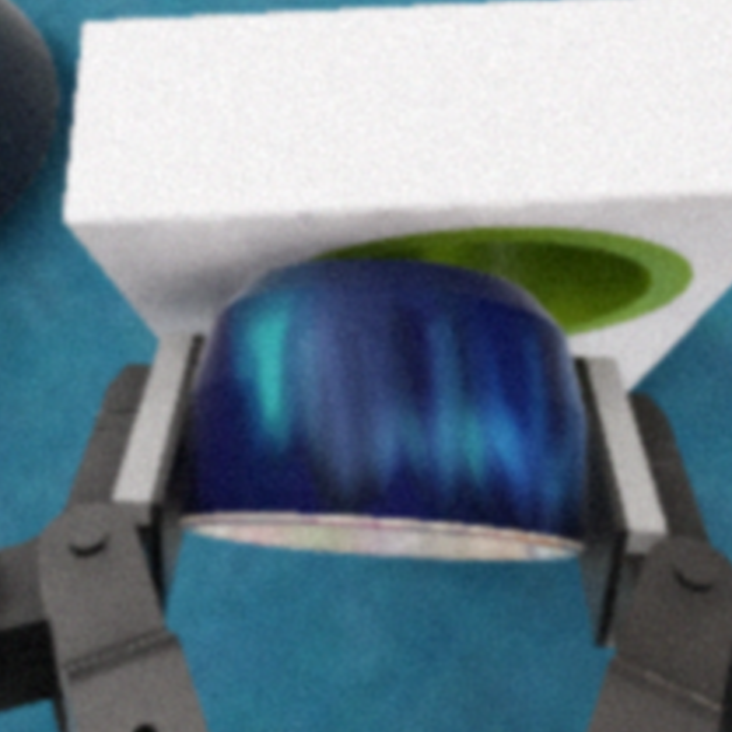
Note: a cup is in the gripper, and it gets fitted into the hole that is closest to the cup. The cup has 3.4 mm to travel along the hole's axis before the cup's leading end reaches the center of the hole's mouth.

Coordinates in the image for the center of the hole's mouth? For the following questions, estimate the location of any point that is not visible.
[470, 298]

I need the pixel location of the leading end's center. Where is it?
[390, 300]

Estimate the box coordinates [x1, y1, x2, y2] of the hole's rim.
[291, 241, 652, 341]

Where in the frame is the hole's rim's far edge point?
[468, 340]

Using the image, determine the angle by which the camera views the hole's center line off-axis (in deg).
75 degrees

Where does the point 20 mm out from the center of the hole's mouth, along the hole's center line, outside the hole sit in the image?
[480, 414]

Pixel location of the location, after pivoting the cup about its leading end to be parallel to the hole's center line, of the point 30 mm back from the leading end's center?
[400, 493]

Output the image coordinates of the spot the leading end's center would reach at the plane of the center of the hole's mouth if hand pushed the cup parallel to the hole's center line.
[389, 280]

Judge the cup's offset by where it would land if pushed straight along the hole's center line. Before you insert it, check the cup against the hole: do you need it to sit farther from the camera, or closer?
Farther

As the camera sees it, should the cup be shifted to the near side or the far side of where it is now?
the far side
